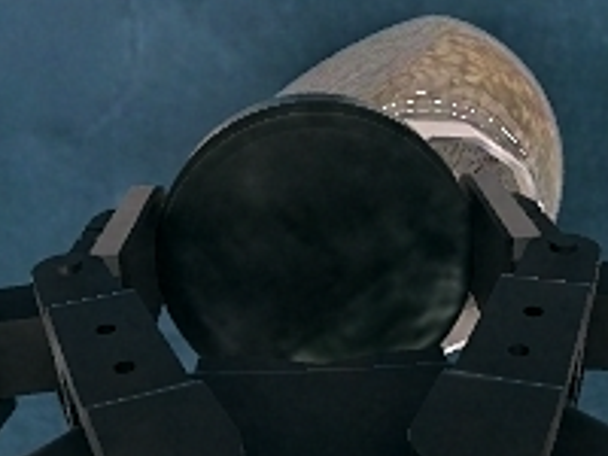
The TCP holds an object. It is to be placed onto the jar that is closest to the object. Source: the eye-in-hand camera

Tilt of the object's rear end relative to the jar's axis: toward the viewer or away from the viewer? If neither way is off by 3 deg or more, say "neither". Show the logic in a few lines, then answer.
If it were straight, the object would be seen about 24° from end-on
It's seen about 18° from end-on
Its rear end leans 24 - 18 = 6° toward the viewer, so its leading end points away from the viewer
=> Toward

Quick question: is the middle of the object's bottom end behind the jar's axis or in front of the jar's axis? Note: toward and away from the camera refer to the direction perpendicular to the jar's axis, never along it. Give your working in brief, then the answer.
Leading end at (314, 240), jar at (430, 253)
Gap along the axis ≈ 5.8 mm
Pushed straight on, it lands at (313, 229)
Its miss has a component of 57.6 px toward the viewer
Scale that way ≈ 4.05 px/mm
Offset = 57.6 / 4.05 = 14.2 mm
=> In front
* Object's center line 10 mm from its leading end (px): (315, 255)
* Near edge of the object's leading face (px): (269, 98)
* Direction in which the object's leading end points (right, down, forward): [-0.01, -0.08, 1.00]
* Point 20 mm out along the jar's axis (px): (450, 295)
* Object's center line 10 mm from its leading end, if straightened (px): (317, 260)
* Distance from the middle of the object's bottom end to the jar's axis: 27.3 mm
